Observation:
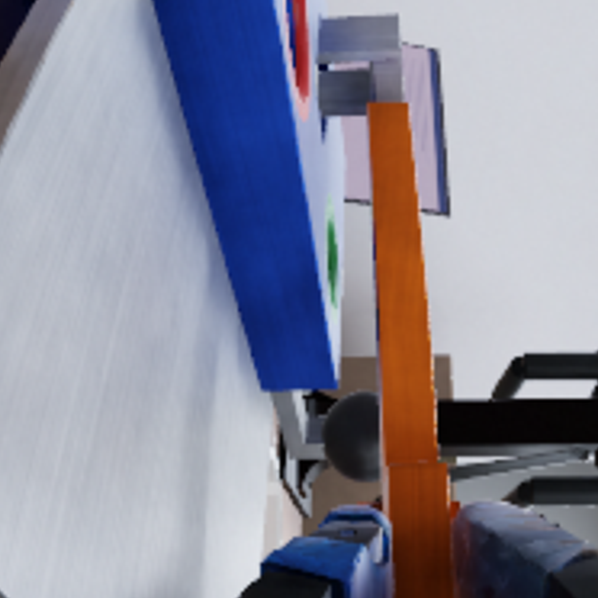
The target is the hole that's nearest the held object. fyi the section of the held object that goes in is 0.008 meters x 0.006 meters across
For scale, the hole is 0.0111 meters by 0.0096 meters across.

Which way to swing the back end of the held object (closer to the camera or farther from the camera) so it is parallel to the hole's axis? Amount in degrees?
closer, 12°

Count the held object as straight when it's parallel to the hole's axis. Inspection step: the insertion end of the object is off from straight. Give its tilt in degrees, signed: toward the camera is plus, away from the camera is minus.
12°

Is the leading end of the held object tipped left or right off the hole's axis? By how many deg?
left, 2°

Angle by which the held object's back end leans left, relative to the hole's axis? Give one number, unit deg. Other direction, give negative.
-2
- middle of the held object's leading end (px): [387, 109]
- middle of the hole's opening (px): [341, 84]
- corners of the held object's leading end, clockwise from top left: [366, 100], [408, 100], [407, 117], [366, 118]
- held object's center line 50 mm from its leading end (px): [401, 337]
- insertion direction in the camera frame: [0.04, -0.87, 0.50]
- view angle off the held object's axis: 48°
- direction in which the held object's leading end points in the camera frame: [-0.01, -0.95, 0.31]
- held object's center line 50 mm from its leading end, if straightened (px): [390, 301]
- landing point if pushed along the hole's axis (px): [387, 94]
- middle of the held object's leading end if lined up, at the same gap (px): [341, 100]
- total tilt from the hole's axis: 12°
